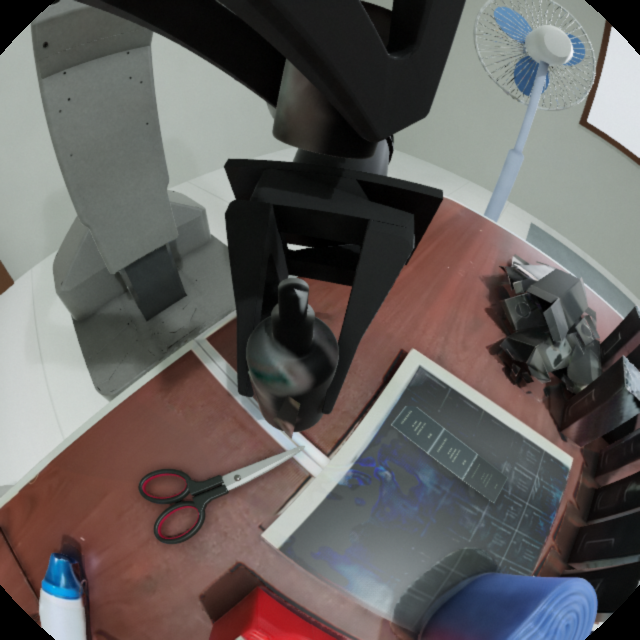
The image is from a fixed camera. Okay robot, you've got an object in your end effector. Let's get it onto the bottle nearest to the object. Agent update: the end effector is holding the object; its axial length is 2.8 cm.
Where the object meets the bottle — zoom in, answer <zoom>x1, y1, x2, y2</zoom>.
<zoom>130, 0, 470, 340</zoom>
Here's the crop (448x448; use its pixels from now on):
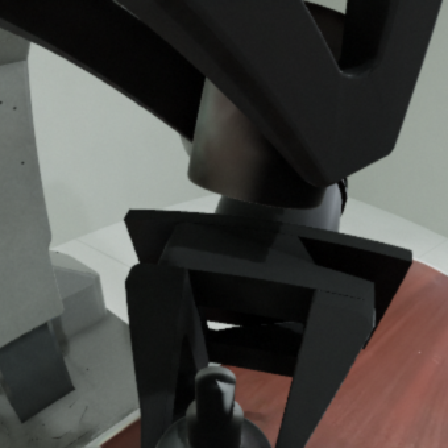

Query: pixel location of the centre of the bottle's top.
[215, 379]

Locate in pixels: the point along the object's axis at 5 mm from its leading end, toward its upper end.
[262, 158]

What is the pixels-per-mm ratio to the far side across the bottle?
3.2

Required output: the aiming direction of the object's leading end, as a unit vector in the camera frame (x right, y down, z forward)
[-0.21, 0.65, 0.73]

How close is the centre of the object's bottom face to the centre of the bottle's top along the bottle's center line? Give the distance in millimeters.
42.0 mm

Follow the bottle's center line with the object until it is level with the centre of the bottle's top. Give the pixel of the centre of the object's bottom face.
[240, 381]

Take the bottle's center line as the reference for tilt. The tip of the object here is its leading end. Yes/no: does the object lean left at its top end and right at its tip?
no

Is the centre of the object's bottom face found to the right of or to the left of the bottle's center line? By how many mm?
right, 5.5 mm

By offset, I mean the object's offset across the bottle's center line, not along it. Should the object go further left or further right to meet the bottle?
left

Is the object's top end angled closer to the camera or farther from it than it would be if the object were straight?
It's angled farther from the camera.

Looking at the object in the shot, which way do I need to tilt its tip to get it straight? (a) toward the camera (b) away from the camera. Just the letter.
b

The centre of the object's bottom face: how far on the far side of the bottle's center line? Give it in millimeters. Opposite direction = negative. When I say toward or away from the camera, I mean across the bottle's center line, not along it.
-0.5
